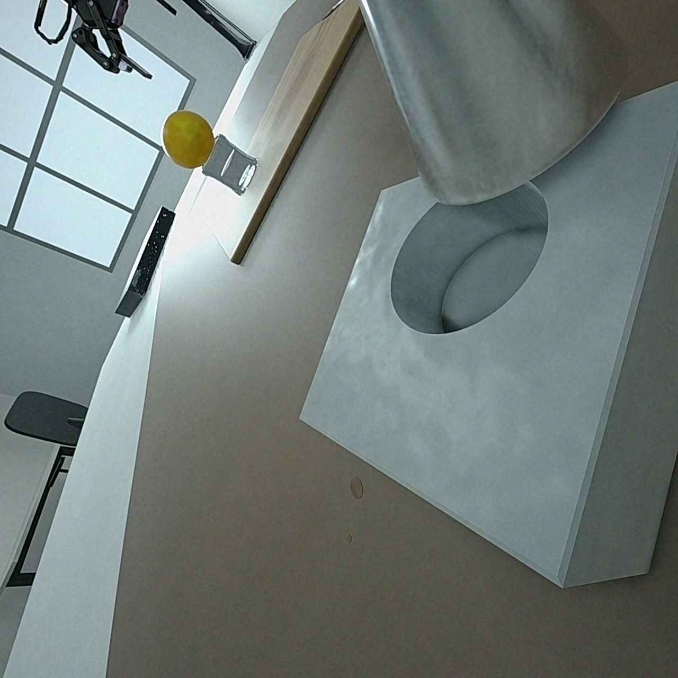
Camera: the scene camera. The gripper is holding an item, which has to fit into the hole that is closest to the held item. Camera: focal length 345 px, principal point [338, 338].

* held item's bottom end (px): [506, 124]
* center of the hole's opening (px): [454, 253]
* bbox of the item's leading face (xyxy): [424, 35, 628, 205]
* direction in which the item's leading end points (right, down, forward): [0.69, 0.43, 0.58]
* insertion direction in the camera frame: [0.76, 0.33, 0.56]
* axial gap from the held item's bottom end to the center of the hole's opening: 9 mm
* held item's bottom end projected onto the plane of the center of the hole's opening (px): [525, 151]
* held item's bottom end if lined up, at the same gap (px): [433, 235]
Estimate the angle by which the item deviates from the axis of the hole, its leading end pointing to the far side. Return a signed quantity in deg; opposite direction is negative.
-2
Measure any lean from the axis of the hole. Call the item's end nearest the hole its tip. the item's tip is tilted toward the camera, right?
yes
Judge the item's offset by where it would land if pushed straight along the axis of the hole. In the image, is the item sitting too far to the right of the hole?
Yes
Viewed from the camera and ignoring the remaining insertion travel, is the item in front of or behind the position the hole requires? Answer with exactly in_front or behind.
behind
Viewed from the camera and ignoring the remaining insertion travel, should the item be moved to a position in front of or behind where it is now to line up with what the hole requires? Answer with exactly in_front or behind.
in_front
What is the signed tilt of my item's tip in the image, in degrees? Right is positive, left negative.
-6°
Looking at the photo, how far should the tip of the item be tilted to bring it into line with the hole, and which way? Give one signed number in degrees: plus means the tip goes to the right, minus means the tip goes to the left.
6°
